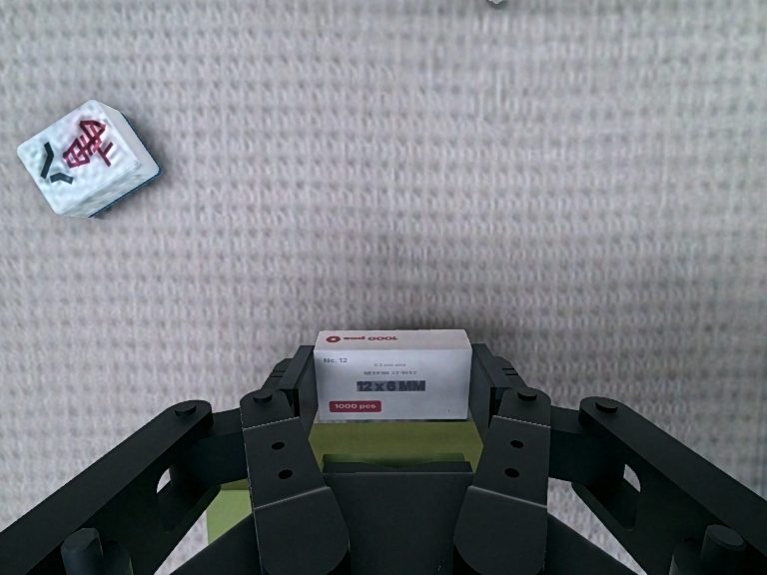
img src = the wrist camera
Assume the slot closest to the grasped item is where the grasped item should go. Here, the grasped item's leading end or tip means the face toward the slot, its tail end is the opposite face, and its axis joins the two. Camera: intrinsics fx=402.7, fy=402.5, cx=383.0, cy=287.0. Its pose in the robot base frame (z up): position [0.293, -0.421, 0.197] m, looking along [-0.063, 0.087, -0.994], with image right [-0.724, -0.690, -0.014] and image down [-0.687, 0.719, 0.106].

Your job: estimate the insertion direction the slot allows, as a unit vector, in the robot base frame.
[-0.70, 0.71, 0.00]
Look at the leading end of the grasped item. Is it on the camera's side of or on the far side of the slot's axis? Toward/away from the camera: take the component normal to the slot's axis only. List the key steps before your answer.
Leading end at (392, 407), slot at (393, 466)
Gap along the axis ≈ 27.3 mm
Pushed straight in, it lands at (393, 473)
Its miss has a component of 7.4 px towards the camera
Scale that way ≈ 1.38 px/mm
Offset = 7.4 / 1.38 = 5.4 mm
Answer: camera's side
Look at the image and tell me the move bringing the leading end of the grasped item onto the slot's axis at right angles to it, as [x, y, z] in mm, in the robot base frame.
[0.0, 0.0, -5.3]
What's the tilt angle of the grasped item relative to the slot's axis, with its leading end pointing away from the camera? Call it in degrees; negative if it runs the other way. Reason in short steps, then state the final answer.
Leading end at (392, 407)
20 mm back along its center line: (392, 363)
If it were straight, that would be at (392, 357)
The difference has a component of 4.0 px towards the camera
At about 0.75 px/mm, that's 4.0 / 0.75 = 5.3 mm
Its tail end leans asin(5.3 / 20) = 15° that way, so its leading end points away from the camera
Answer: 15
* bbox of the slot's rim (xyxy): [315, 452, 472, 481]
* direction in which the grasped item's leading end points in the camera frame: [0.01, 0.93, 0.37]
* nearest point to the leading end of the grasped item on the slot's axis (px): (392, 401)
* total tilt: 15°
